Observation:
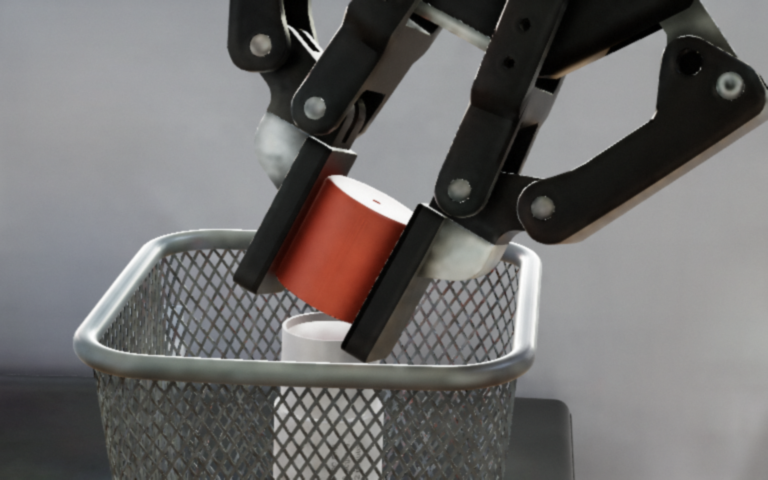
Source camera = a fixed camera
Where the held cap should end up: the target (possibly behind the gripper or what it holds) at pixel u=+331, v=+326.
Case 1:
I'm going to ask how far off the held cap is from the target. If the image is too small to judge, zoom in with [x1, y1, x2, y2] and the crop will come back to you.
[200, 150, 450, 400]
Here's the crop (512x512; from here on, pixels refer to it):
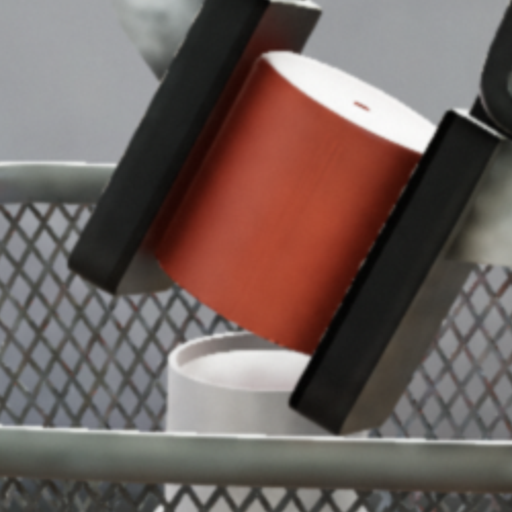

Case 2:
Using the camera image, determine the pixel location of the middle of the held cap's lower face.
(257, 302)

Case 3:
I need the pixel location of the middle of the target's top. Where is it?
(269, 360)

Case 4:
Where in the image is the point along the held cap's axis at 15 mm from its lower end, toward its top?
(318, 188)

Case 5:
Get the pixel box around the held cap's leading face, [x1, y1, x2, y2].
[152, 242, 361, 364]

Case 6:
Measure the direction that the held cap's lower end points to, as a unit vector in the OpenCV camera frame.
[-0.46, 0.86, 0.21]

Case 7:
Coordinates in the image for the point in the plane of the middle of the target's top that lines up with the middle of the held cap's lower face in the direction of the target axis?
(256, 366)

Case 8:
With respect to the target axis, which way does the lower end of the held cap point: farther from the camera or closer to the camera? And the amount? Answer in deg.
0.7° closer

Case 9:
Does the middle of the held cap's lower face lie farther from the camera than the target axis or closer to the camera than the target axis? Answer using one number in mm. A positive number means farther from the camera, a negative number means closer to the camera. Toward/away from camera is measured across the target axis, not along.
-2

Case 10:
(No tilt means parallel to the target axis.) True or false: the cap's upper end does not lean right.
false

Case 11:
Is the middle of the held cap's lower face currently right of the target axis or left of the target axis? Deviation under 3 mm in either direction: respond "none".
none

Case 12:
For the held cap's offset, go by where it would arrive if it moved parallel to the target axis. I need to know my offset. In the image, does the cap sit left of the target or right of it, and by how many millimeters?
Left of it, 1 mm
